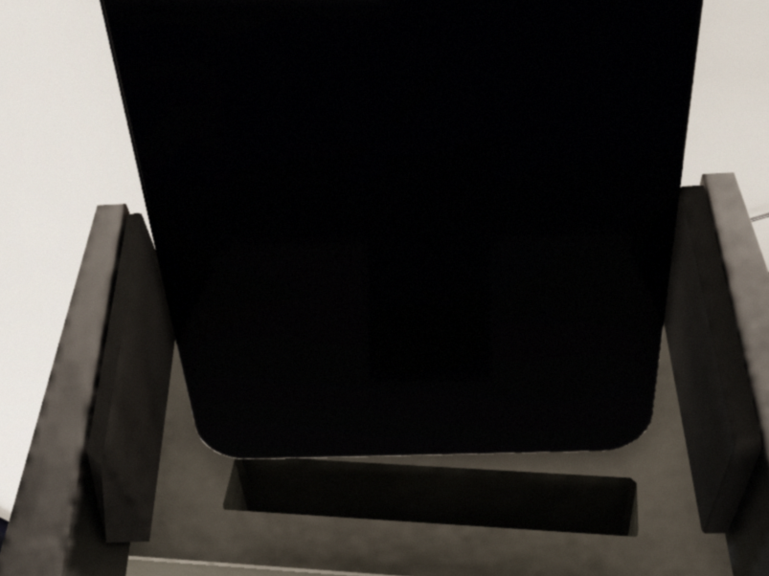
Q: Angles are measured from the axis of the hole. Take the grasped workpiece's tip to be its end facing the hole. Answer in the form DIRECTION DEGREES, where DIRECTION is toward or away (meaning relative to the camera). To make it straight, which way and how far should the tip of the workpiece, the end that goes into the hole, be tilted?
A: away 7
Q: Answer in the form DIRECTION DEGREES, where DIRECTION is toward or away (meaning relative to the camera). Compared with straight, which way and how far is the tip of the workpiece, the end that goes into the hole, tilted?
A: toward 7
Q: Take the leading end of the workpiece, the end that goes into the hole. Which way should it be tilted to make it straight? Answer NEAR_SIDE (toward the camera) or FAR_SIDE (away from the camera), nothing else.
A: FAR_SIDE
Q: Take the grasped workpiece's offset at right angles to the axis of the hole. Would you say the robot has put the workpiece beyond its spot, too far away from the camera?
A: No
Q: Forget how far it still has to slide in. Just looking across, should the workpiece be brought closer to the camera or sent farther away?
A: farther away
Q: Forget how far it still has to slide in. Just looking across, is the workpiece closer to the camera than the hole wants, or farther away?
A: closer
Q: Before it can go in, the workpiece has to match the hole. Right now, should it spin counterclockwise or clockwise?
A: clockwise
